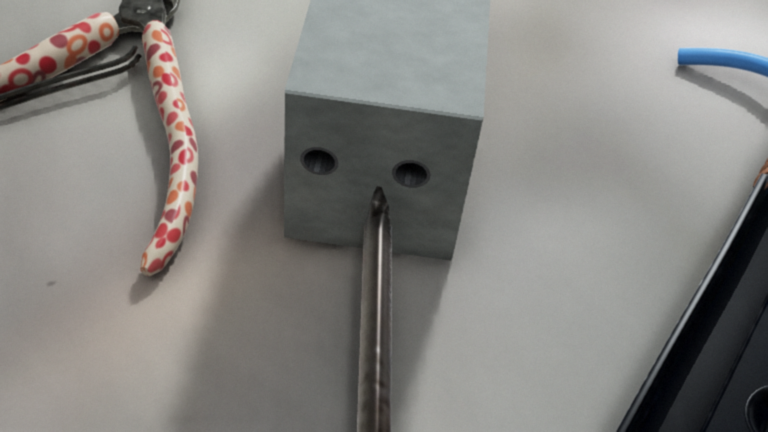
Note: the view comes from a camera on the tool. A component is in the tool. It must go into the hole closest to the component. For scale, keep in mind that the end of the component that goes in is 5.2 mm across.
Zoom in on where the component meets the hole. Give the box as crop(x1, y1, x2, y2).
crop(300, 140, 470, 310)
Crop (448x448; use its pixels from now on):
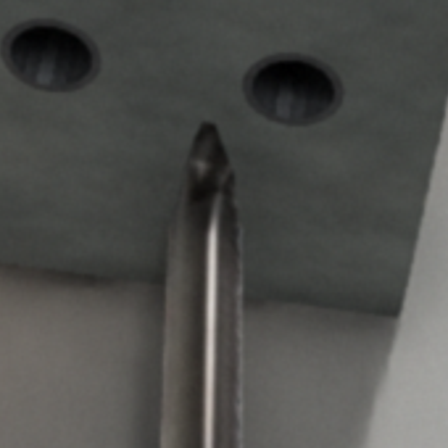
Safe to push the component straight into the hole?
No. Swing the component's back end 6° left and 4° to the far side, pivoting on its leading end. Move the component 5.9 mm right and 2.2 mm to the near side. Then guide it straight in.
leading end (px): (207, 127)
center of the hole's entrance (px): (293, 90)
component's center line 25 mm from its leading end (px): (203, 378)
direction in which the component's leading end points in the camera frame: [0.01, -0.69, 0.73]
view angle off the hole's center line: 45°
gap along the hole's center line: 3.0 mm
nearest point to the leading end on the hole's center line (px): (289, 118)
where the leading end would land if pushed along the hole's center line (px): (212, 99)
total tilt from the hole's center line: 7°
